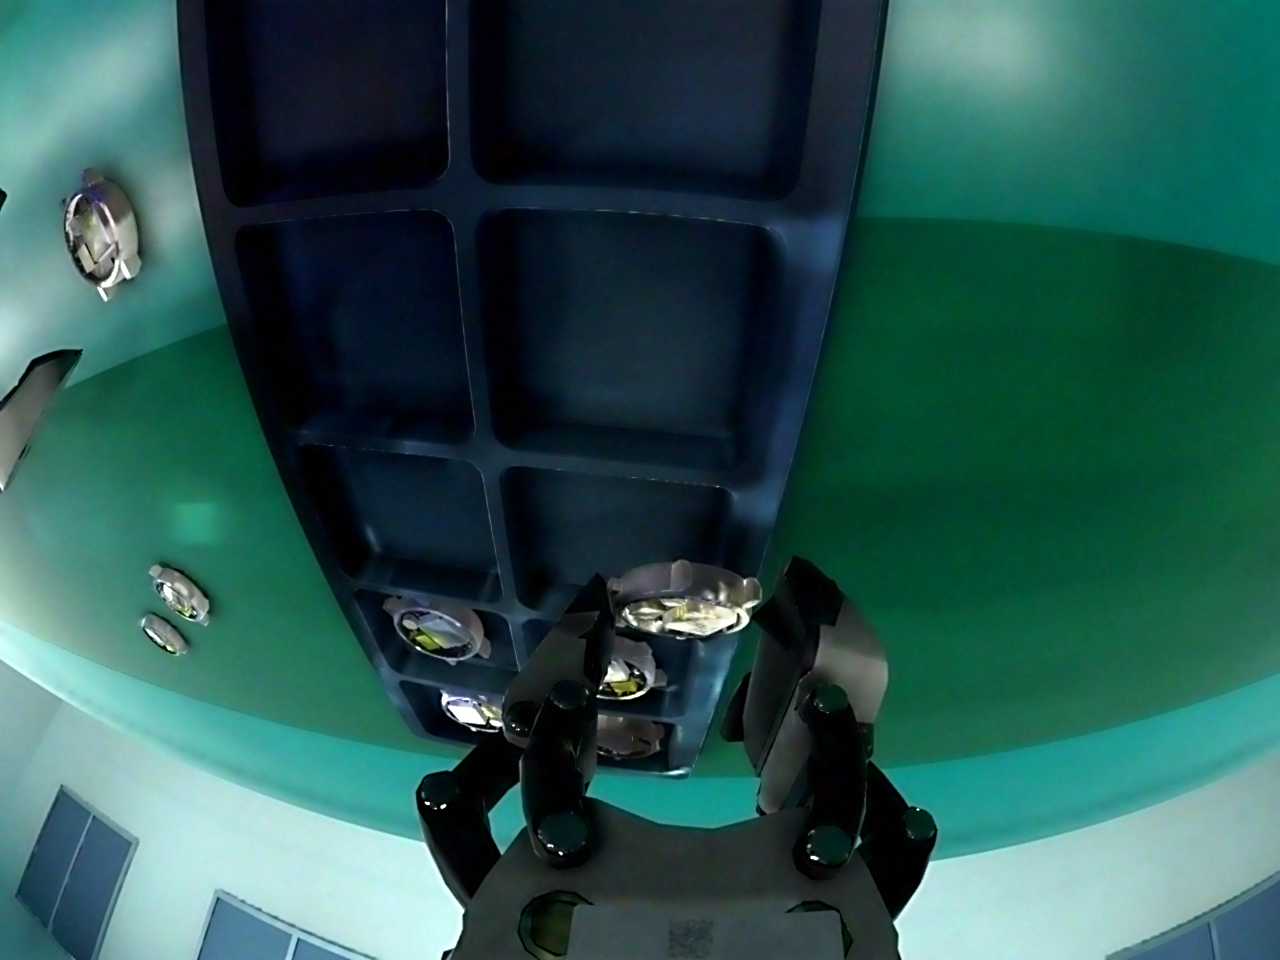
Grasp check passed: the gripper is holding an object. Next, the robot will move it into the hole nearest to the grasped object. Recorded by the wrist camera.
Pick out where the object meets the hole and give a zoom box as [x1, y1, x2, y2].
[280, 190, 1050, 960]
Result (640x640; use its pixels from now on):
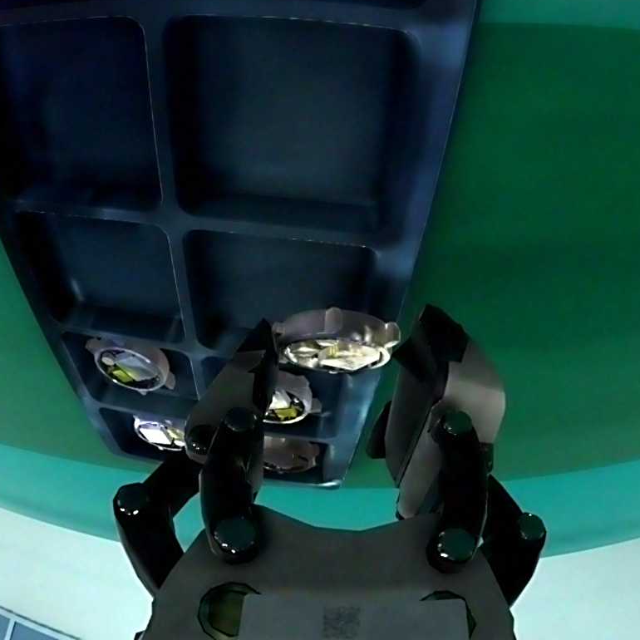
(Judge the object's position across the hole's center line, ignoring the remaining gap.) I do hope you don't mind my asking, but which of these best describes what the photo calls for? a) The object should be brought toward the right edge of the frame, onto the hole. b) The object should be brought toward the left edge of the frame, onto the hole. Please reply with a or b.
b
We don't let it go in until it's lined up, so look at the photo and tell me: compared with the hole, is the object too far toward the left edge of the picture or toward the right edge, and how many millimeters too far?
Toward the right edge, 21 mm
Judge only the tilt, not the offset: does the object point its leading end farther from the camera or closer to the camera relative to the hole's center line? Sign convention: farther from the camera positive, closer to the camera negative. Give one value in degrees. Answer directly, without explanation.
-18.4
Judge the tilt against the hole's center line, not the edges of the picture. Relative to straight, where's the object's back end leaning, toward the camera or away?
It's leaning away from the camera.
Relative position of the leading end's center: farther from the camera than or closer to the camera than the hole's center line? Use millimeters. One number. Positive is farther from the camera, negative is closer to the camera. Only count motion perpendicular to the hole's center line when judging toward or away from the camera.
-3
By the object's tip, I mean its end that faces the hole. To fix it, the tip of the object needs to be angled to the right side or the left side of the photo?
It needs to be angled to the right side.
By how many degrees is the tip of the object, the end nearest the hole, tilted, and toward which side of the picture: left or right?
1.7° to the left
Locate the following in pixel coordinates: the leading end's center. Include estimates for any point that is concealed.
[336, 328]
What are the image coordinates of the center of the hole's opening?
[277, 306]
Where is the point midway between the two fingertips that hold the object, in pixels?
[334, 344]
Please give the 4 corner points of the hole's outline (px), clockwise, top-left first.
[181, 227], [382, 249], [354, 366], [199, 347]
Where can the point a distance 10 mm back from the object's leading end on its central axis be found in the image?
[334, 357]
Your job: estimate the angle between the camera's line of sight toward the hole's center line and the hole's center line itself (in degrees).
48.1°
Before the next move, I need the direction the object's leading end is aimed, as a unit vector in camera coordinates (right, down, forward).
[0.09, -0.85, 0.53]
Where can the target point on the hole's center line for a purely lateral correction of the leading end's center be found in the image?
[273, 327]
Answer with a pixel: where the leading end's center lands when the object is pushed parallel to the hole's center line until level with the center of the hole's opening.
[337, 307]
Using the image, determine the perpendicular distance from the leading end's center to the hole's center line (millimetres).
21 mm
